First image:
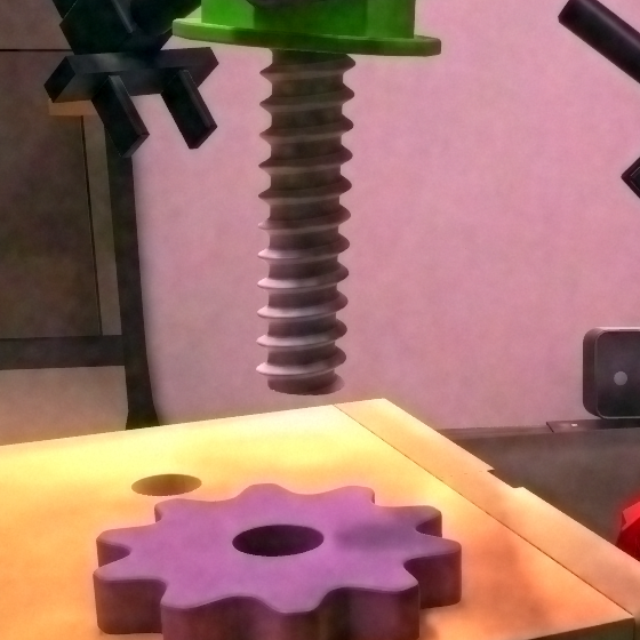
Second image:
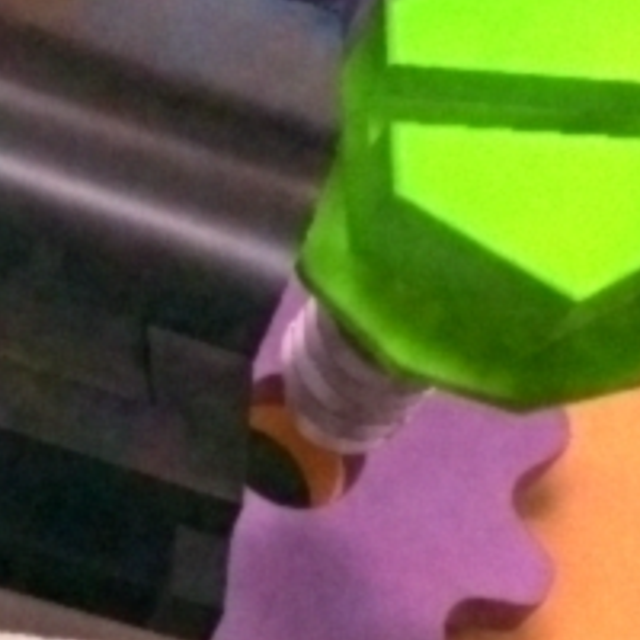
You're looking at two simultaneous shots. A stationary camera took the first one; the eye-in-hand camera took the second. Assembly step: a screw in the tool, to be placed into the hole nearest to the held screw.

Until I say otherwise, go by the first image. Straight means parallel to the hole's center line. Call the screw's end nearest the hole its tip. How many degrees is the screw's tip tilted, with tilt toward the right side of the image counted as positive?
-4°
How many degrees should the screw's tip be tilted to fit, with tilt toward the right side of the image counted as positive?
4°
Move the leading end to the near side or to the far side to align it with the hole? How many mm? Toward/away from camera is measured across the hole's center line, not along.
far side, 1.8 mm
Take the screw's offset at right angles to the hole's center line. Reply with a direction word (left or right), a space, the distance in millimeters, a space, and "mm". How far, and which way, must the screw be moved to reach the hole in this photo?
left 4.8 mm
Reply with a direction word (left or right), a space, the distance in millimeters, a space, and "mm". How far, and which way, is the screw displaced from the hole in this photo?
right 4.8 mm
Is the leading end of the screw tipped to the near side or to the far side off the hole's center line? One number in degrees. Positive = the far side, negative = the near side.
-1
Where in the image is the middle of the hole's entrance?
(278, 539)
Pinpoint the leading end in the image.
(304, 386)
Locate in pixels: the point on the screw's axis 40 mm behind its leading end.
(311, 96)
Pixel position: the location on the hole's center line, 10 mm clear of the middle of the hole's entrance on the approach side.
(275, 475)
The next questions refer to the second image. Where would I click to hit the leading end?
(342, 392)
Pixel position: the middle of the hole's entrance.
(295, 439)
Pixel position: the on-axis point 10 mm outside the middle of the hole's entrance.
(321, 399)
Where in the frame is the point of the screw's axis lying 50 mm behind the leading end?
(527, 166)
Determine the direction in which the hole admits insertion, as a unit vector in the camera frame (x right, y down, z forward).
[-0.22, 0.42, 0.88]
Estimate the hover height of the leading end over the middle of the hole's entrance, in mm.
23.7 mm
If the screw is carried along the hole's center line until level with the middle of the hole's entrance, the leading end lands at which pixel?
(280, 488)
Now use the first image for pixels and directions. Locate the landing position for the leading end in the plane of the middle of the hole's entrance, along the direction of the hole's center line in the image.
(311, 542)
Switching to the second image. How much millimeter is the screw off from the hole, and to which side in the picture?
1.5 mm to the left
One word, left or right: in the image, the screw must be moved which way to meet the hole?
right
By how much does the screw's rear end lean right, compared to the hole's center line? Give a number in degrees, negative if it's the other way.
+1
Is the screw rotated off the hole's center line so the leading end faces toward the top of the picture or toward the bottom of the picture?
up
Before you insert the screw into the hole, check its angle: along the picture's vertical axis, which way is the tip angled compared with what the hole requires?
Up
